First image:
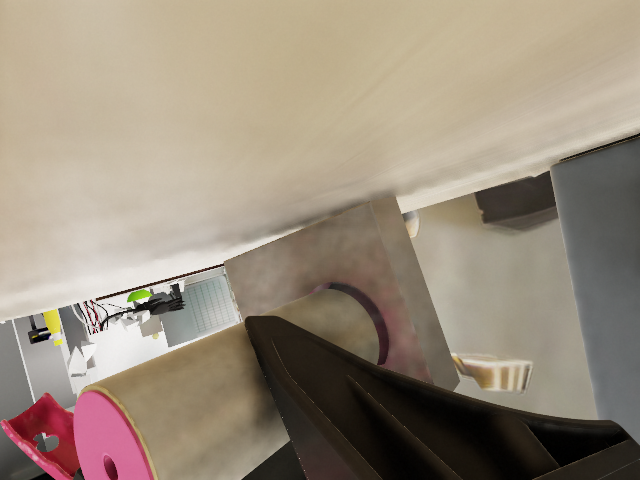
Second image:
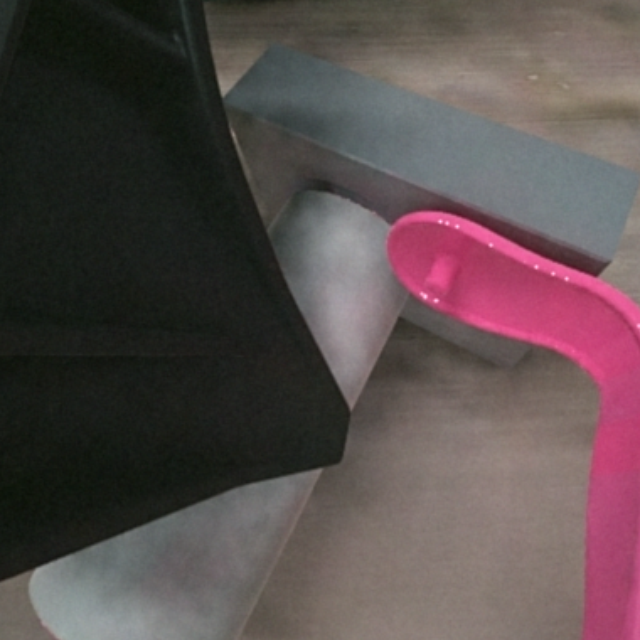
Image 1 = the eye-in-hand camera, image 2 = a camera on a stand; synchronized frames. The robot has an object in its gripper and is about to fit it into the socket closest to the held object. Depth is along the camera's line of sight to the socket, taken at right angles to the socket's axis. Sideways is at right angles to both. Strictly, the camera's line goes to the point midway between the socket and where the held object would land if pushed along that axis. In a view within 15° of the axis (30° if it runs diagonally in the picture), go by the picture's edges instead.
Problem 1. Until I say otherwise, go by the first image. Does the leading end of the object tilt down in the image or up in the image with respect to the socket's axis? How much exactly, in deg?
down, 1 degree
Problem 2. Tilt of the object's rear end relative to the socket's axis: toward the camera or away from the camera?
away
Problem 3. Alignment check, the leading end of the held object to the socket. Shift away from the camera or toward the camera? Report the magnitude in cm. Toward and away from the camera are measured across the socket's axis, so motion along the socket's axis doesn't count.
toward, 0.20 cm
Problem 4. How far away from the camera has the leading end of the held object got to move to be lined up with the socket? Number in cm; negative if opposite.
-0.20
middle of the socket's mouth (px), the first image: (341, 332)
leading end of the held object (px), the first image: (337, 336)
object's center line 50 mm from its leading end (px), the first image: (254, 384)
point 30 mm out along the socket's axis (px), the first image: (299, 358)
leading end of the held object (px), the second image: (353, 237)
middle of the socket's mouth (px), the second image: (351, 233)
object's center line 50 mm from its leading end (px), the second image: (260, 397)
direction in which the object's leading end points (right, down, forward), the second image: [0.45, -0.81, 0.39]
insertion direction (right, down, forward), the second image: [0.48, -0.79, 0.39]
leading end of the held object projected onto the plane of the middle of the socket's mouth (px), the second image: (356, 233)
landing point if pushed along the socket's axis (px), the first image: (339, 335)
